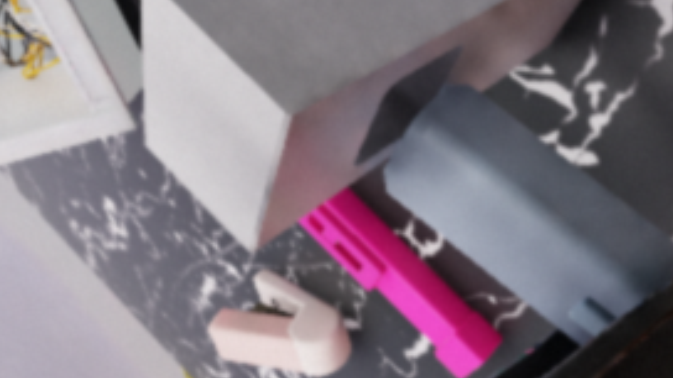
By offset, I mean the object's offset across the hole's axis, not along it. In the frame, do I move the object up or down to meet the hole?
up
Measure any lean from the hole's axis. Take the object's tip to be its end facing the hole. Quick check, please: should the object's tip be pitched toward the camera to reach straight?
No
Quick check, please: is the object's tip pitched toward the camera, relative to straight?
Yes
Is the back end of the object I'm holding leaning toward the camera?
No.
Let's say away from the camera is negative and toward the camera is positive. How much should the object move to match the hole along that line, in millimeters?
+10.3 mm
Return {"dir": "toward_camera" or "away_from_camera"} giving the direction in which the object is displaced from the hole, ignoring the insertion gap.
{"dir": "away_from_camera"}
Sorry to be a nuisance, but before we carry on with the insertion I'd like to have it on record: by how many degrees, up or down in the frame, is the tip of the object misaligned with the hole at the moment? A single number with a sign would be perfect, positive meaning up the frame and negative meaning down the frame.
-6°
